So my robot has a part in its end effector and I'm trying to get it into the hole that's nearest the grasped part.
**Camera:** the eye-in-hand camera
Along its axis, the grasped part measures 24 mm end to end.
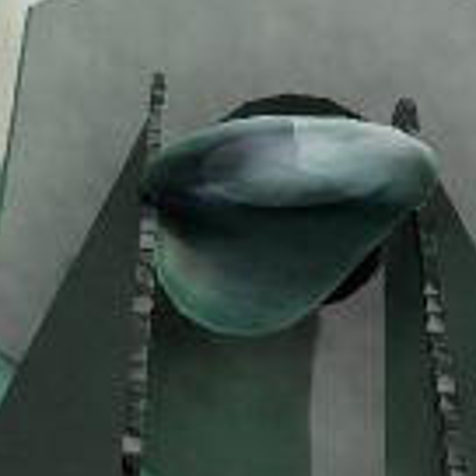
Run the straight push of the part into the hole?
No. Swing the part's back end 3 degrees left, pivoting on its leading end. Move the part 3 mm right and 3 mm up in the image. Then guide it straight in.
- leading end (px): (244, 239)
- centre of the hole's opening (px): (294, 198)
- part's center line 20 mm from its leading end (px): (285, 186)
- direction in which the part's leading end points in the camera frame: [-0.10, 0.33, 0.94]
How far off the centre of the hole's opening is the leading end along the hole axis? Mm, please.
Can't tell exactly when looking along the axis: about 0 to 9 mm. A look from the side would help.
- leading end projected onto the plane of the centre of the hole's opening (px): (242, 247)
